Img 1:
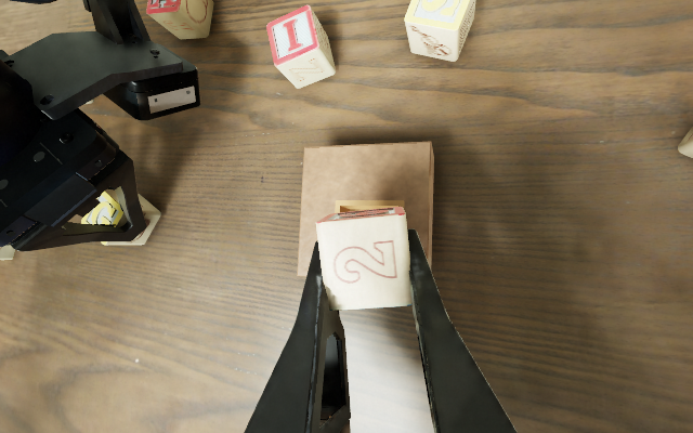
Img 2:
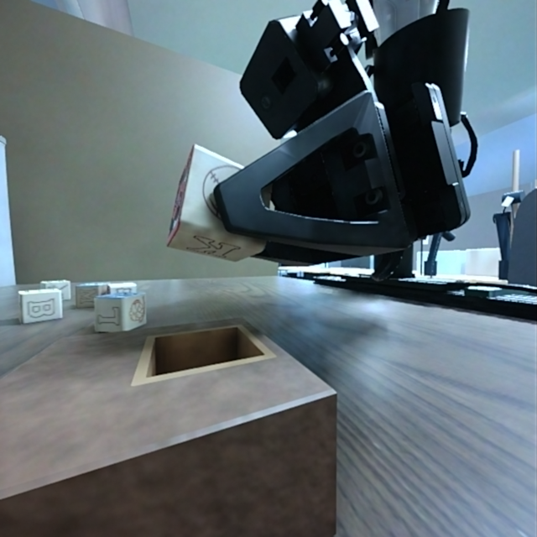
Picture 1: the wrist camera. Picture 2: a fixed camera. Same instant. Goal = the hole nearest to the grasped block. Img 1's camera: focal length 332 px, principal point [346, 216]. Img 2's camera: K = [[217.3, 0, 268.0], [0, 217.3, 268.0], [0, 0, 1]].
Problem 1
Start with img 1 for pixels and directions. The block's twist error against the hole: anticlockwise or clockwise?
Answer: The twist error is anticlockwise.

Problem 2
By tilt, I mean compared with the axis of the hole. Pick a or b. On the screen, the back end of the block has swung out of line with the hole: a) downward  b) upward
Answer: a

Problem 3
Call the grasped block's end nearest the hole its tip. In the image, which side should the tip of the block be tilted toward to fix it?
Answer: Right

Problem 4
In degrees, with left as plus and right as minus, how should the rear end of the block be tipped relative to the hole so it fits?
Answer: +10°

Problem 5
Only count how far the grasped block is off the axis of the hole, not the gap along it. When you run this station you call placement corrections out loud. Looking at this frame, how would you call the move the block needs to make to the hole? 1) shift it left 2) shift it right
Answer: 1

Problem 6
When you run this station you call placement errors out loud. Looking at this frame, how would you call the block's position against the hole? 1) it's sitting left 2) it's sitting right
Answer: 2

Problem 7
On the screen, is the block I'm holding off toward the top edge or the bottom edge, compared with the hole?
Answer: bottom

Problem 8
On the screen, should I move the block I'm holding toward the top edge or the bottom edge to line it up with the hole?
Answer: top
